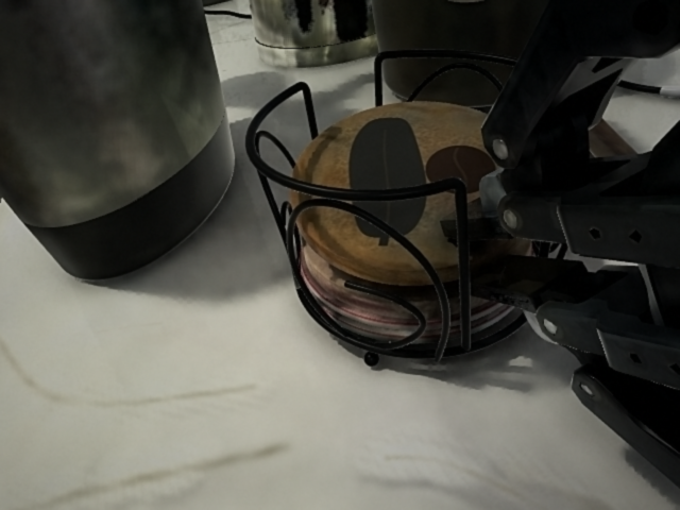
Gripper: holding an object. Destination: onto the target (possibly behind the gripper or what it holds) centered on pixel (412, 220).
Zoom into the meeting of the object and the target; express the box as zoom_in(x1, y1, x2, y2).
zoom_in(230, 20, 620, 410)
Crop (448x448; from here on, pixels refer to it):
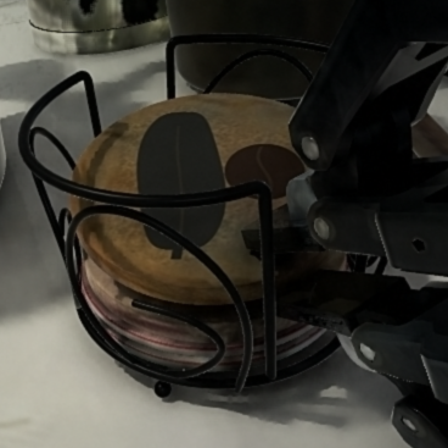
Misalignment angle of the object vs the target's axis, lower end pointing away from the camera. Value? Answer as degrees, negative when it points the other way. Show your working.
If it were straight, the object would be seen about 59° from end-on
It's seen about 47° from end-on
Its top leans 59 - 47 = 12° towards the camera, so its lower end points away from the camera
Answer: 12
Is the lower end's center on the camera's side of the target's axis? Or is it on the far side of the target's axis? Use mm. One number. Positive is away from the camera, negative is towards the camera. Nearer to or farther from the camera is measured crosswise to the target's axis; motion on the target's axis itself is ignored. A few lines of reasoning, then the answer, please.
Lower end at (208, 194), target at (209, 230)
Gap along the axis ≈ 15.8 mm
Pushed straight on, it lands at (209, 229)
Its miss has a component of 1.0 px away from the camera
Scale that way ≈ 1.51 px/mm
Offset = 1.0 / 1.51 = 0.7 mm
Answer: 0.7
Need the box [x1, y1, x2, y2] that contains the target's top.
[82, 166, 346, 323]
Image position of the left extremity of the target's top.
(82, 235)
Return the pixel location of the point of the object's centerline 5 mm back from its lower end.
(208, 183)
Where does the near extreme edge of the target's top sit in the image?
(212, 323)
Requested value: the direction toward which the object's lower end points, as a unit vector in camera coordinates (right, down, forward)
[0.11, 0.64, 0.76]
